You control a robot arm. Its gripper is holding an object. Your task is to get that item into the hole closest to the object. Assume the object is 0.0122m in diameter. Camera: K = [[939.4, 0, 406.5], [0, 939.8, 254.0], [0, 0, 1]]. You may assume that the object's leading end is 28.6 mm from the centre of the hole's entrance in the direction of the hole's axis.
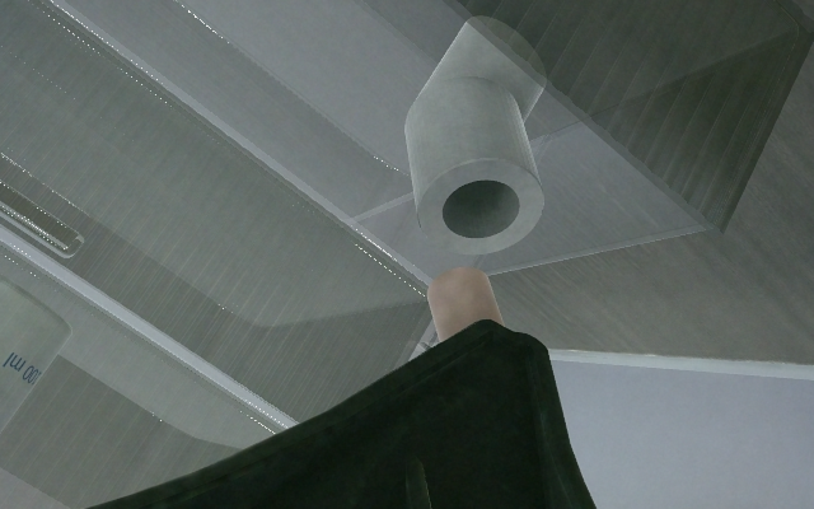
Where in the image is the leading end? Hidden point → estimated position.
(458, 288)
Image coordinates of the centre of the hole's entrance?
(481, 210)
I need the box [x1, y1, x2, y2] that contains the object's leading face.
[426, 266, 489, 309]
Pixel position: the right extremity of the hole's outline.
(519, 202)
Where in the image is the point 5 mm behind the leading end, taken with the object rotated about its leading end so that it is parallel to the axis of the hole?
(461, 308)
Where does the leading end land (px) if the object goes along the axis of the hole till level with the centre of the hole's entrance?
(440, 191)
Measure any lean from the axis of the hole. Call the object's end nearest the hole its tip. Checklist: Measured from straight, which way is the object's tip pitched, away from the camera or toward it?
The tip is pitched 3° toward the camera.
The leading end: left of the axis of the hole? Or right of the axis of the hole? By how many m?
left, 0.008 m
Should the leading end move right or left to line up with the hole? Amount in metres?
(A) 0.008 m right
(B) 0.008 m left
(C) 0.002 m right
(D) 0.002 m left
A
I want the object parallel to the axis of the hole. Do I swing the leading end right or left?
right
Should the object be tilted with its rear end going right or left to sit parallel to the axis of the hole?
left
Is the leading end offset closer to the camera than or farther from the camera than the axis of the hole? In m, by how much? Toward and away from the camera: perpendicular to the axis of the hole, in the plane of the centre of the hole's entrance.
closer, 0.008 m
